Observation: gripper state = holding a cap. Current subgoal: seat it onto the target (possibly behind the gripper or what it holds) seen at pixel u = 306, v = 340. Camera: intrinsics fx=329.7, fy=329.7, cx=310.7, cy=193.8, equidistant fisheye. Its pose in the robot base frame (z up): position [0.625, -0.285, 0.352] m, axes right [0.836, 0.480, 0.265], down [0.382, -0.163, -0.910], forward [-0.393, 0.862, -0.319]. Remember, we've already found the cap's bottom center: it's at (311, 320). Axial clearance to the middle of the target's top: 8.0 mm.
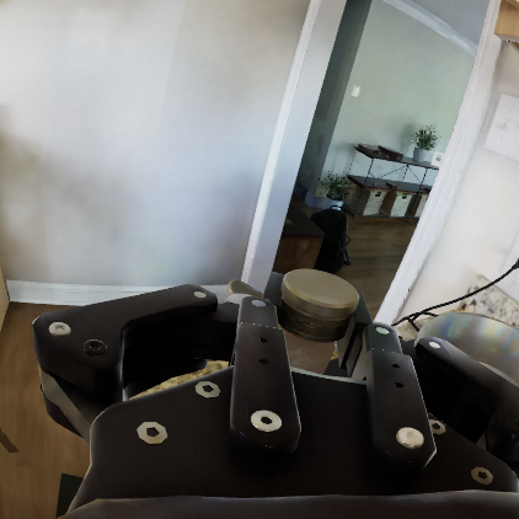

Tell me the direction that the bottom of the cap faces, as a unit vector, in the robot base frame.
[0.09, -0.14, -0.99]

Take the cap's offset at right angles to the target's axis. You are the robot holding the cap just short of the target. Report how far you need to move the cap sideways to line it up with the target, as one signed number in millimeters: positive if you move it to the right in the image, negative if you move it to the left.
+0.9 mm

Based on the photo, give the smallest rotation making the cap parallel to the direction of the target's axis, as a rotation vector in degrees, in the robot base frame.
[8, 5, 0]

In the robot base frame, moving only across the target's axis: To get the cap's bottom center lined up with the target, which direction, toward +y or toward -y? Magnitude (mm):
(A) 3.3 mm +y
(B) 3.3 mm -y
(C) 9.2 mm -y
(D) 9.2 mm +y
B

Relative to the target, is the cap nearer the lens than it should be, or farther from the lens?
Farther

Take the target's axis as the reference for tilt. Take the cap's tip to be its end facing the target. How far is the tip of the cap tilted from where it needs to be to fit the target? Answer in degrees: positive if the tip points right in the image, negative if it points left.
+3°

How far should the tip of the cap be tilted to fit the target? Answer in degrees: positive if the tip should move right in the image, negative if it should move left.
-3°

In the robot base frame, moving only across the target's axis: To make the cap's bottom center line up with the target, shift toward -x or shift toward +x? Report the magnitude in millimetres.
+x, 1.9 mm

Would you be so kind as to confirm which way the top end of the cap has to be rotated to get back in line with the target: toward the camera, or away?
Toward

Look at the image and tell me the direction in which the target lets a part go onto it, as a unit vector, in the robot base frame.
[0.00, 0.00, -1.00]
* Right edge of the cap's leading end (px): (347, 331)
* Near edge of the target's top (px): (298, 360)
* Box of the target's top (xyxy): [276, 319, 335, 362]
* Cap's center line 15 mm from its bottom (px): (321, 289)
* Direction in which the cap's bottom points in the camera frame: [-0.25, 0.95, 0.16]
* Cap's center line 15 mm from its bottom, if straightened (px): (321, 292)
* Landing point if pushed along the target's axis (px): (306, 333)
